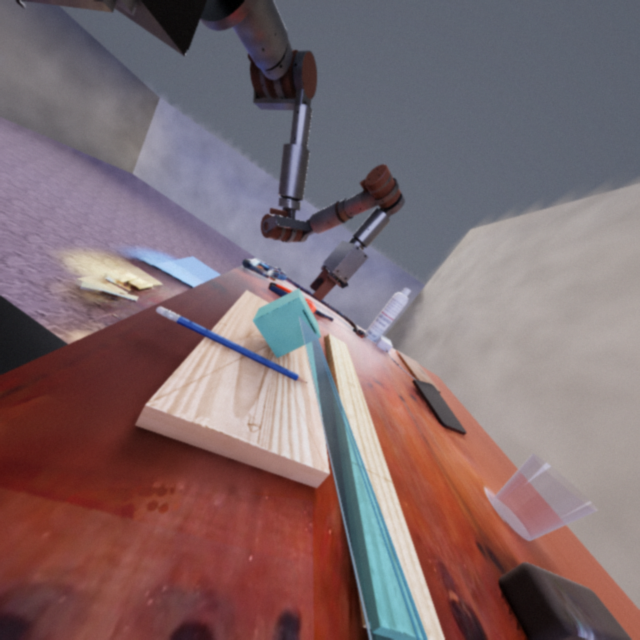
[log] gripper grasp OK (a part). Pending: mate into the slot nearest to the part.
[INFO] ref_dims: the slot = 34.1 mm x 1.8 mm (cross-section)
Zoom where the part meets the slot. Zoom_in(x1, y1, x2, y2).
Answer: zoom_in(250, 290, 370, 410)
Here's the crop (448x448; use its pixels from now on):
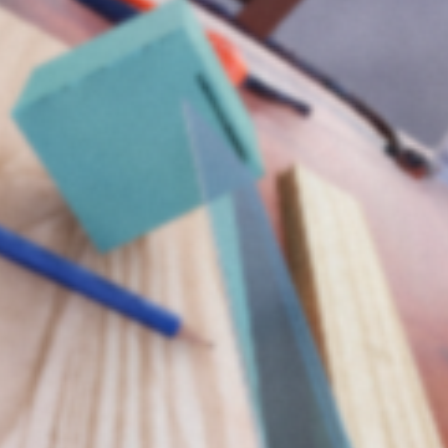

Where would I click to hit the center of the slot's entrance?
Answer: x=222, y=118

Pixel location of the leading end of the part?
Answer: x=217, y=136

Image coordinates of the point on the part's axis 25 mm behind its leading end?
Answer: x=227, y=170

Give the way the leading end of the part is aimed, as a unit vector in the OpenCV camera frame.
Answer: [-0.16, -0.34, 0.93]

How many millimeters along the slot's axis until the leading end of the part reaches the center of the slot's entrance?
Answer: Can't tell exactly from this far: roughly 10 to 38 mm. A closer look would settle it.

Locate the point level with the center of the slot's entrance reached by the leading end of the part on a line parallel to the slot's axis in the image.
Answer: x=215, y=118

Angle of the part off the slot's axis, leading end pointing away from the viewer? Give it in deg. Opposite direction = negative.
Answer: 0

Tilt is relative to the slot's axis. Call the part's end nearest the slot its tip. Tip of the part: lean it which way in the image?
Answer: Right

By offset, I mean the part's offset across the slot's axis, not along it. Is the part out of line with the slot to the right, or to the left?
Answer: left

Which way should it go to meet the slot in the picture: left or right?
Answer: Right

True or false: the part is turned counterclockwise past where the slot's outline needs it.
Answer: True

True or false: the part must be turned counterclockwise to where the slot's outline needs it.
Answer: False
